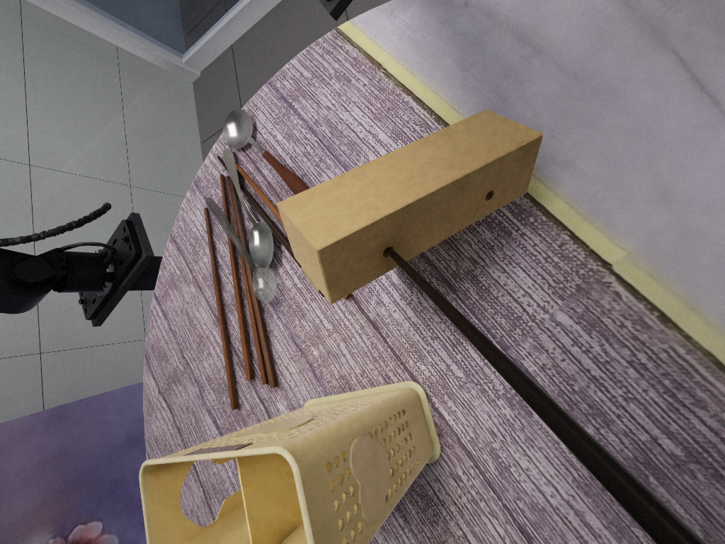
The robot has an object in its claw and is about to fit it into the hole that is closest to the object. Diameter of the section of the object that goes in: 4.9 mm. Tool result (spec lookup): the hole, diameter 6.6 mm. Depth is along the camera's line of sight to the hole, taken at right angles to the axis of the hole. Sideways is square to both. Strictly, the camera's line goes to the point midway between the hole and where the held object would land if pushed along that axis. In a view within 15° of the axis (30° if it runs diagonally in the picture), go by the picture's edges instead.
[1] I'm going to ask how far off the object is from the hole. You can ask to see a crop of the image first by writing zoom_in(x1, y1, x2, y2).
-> zoom_in(360, 220, 460, 320)
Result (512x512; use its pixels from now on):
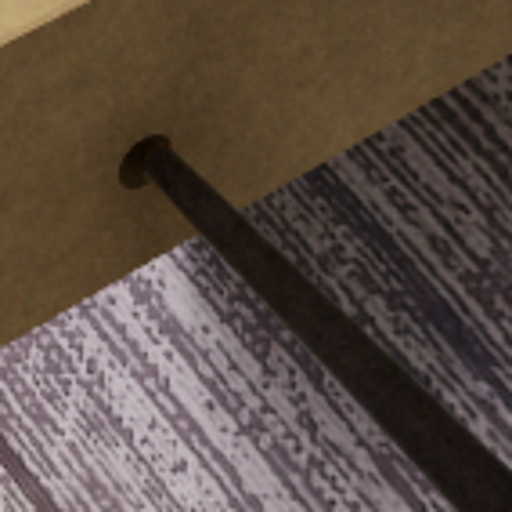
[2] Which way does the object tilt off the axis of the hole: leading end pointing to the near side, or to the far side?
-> Far side
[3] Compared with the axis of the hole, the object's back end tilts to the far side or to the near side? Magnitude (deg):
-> Near side, 14°
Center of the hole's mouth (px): (144, 161)
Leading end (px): (157, 160)
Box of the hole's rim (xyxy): [118, 134, 171, 189]
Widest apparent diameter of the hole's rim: 66 px
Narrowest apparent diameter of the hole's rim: 39 px
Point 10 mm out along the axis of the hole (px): (205, 218)
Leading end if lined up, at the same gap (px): (152, 169)
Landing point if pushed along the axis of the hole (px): (149, 153)
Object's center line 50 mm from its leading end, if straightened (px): (510, 491)
